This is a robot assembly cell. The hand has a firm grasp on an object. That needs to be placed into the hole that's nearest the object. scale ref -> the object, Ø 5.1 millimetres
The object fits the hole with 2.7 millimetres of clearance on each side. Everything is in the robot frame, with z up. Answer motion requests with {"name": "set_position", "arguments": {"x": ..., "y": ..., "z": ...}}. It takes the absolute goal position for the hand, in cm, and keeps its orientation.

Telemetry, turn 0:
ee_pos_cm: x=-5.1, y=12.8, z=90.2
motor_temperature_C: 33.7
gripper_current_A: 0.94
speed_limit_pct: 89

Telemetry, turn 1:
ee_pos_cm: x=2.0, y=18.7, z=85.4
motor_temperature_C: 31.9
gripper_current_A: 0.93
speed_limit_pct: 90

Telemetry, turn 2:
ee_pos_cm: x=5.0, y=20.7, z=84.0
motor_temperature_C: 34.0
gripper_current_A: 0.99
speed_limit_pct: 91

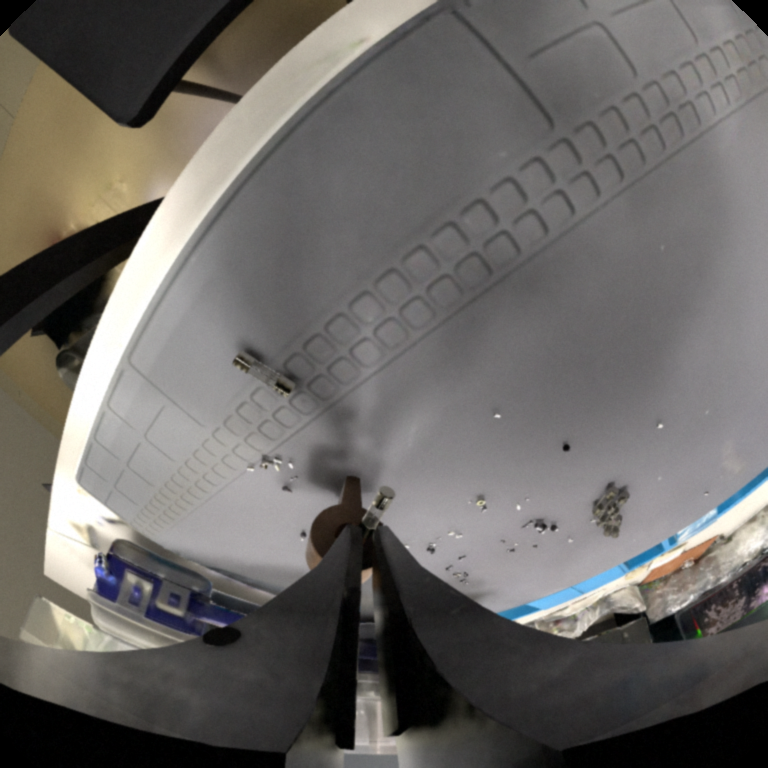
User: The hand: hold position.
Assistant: {"name": "set_position", "arguments": {"x": 5.0, "y": 20.7, "z": 84.0}}
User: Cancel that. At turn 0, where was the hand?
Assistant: x=-5.1, y=12.8, z=90.2
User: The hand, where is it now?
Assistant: x=5.0, y=20.7, z=84.0
